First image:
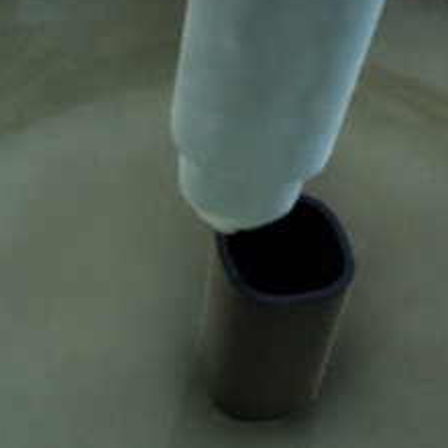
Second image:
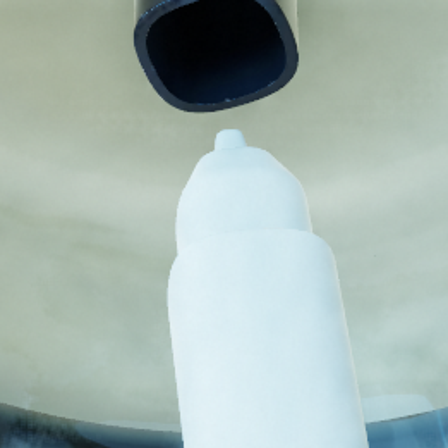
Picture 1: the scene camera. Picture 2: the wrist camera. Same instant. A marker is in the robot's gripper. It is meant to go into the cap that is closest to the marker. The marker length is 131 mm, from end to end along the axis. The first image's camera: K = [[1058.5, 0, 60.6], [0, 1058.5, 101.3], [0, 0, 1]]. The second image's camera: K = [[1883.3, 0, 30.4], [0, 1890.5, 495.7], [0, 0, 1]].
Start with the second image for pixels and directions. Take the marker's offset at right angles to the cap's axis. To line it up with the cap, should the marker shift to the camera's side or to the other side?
the camera's side
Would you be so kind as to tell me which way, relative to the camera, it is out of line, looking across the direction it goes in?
Away from the camera
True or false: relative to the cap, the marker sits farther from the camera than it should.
True
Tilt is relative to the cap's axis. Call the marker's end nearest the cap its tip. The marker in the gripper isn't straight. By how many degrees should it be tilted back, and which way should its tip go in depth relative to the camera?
2.3°, tip toward the camera
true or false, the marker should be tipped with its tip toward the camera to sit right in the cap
true
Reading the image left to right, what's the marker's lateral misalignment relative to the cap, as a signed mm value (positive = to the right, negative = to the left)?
+1.2 mm
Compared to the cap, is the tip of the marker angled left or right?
Left.
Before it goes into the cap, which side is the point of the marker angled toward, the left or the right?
It's angled toward the left.
